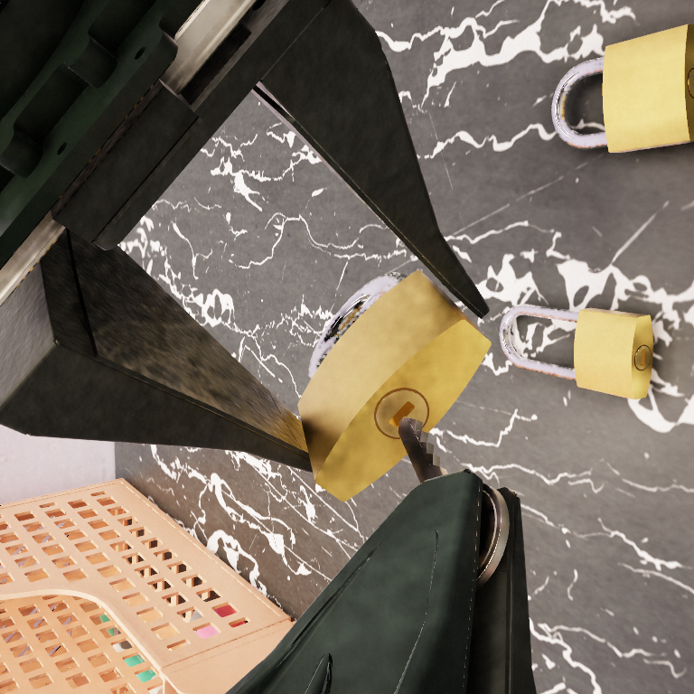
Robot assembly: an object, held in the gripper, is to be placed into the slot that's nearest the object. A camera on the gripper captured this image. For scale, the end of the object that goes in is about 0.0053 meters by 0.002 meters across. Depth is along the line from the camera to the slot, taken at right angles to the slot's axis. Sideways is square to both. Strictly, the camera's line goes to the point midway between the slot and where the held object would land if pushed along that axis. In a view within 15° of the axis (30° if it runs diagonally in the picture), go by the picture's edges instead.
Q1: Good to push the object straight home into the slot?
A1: No. Tilt the object's back end 11° toward the viewer, pivoting on its leading end. Turn it 11° clockwise, as seen from its back end. Move the object 4 mm away from the viewer. Then push it straight in.
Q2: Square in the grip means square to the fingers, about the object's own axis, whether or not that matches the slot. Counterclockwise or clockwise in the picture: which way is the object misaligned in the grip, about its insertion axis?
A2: counterclockwise
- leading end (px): (404, 421)
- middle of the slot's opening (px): (402, 414)
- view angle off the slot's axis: 28°
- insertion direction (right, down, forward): [-0.16, -0.34, 0.93]
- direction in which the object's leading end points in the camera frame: [-0.22, -0.51, 0.84]
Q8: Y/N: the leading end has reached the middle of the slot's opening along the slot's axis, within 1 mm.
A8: no
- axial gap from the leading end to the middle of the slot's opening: 11 mm
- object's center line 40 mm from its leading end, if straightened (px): (465, 537)
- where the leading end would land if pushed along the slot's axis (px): (392, 398)
